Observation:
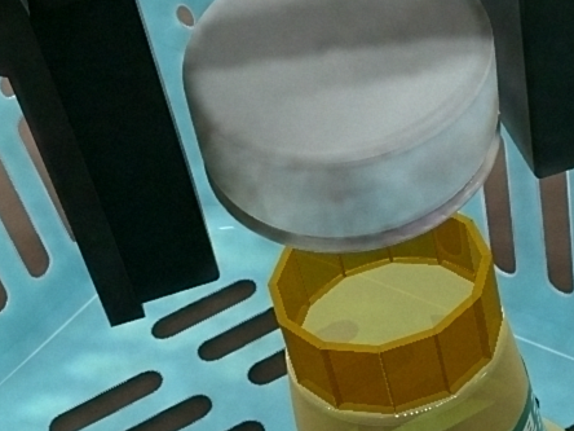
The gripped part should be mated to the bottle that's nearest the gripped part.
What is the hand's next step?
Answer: Swing the gripped part's back end 3° left and 12° away from the camera, pivoting on its leading end. Shift the gripped part 1 mm left and 4 mm away from the camera. Then guide it straight on.
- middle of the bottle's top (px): [378, 270]
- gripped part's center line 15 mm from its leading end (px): [336, 53]
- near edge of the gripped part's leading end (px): [377, 251]
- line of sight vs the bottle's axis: 49°
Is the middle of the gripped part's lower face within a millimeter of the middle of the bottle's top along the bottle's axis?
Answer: no
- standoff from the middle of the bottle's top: 27 mm
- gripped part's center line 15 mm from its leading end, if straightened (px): [326, 40]
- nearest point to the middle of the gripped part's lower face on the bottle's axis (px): [340, 119]
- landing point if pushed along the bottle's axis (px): [387, 287]
